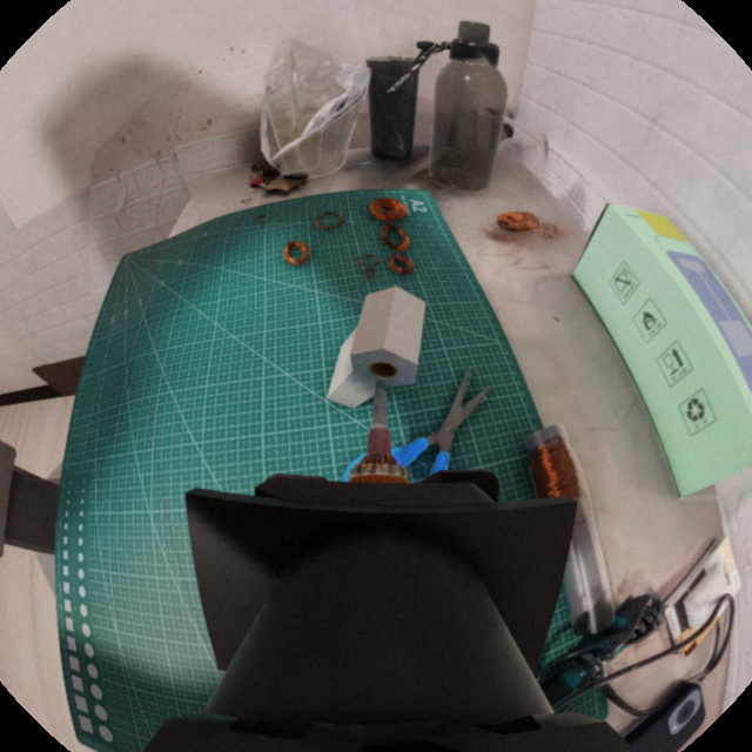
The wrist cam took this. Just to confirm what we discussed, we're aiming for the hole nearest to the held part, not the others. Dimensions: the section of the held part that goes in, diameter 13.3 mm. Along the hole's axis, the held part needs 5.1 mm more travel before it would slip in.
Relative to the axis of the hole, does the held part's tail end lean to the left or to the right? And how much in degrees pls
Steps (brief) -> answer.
Leading end at (380, 381)
50 mm back along its center line: (379, 463)
If it were straight, that would be at (364, 461)
The difference has a component of 14.9 px to the right
At about 1.87 px/mm, that's 14.9 / 1.87 = 8.0 mm
Its tail end leans asin(8.0 / 50) = 9° that way, so its leading end points to the left
So: Right, 9°
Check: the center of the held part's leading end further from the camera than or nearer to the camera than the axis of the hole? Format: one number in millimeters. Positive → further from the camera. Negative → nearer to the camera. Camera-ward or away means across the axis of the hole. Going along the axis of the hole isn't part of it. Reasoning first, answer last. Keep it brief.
Leading end at (380, 381), hole at (383, 369)
Gap along the axis ≈ 5.1 mm
Pushed straight in, it lands at (381, 374)
Its miss has a component of 4.9 px further from the camera
Scale that way ≈ 0.85 px/mm
Offset = 4.9 / 0.85 = 5.8 mm
So: 5.8
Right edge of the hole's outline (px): (395, 372)
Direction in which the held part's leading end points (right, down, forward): [0.02, -0.87, 0.50]
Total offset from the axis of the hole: 5.8 mm
